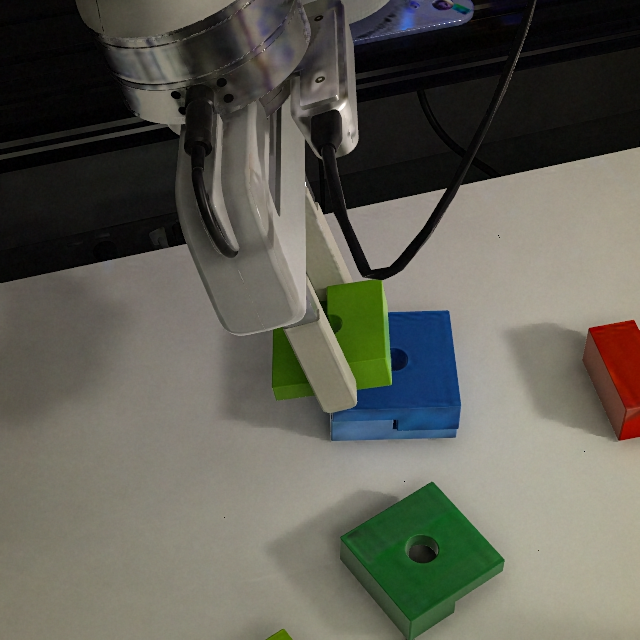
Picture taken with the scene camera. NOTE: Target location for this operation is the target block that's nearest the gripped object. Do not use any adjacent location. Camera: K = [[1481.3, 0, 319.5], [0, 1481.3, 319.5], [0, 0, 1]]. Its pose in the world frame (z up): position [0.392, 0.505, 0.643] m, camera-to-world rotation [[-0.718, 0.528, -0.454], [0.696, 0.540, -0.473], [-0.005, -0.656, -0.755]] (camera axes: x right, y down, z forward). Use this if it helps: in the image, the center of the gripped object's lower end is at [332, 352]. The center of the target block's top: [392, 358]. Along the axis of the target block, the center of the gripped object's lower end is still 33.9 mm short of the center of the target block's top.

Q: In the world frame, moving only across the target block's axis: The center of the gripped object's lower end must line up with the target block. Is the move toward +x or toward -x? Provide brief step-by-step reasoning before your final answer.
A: Move to the right ≈ 32.0 mm, along [-0.69, 0.72, 0.00]
Move away from the viewer ≈ 24.4 mm, along [-0.72, -0.69, 0.00]
x: 32.0 × -0.69 + 24.4 × -0.72 = -39.6 mm
Answer: -x

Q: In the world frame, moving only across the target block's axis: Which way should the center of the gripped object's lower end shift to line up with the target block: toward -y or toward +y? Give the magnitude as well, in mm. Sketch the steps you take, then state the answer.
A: Move to the right ≈ 32.0 mm, along [-0.69, 0.72, 0.00]
Move away from the viewer ≈ 24.4 mm, along [-0.72, -0.69, 0.00]
y: 32.0 × 0.72 + 24.4 × -0.69 = 6.2 mm
Answer: +y, 6.2 mm

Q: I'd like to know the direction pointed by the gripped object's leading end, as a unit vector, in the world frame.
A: [-0.07, 0.19, -0.98]

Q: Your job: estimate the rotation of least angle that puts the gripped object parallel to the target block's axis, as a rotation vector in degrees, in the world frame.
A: [-11, -4, 0]

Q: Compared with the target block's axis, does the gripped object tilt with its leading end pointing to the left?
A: No

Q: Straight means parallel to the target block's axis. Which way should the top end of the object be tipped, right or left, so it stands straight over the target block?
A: It should be tipped right.

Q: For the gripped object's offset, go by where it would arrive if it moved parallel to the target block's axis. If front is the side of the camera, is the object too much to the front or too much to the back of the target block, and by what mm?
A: Too much to the front, 24.4 mm.

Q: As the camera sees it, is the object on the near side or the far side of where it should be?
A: the near side

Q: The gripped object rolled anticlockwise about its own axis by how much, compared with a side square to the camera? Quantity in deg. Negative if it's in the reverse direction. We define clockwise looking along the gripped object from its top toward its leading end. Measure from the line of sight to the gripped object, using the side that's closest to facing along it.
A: -9

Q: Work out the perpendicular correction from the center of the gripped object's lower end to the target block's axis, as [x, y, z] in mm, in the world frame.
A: [-39.7, 6.3, 0.0]

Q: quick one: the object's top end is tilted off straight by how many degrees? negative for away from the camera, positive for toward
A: -5°

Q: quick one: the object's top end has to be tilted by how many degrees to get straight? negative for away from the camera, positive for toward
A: +5°
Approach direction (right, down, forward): [0.00, 0.66, 0.76]
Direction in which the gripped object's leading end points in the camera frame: [0.19, 0.71, 0.68]
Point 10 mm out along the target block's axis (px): [393, 347]
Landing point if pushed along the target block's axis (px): [332, 392]
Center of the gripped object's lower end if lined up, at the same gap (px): [394, 318]
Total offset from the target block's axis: 40.2 mm
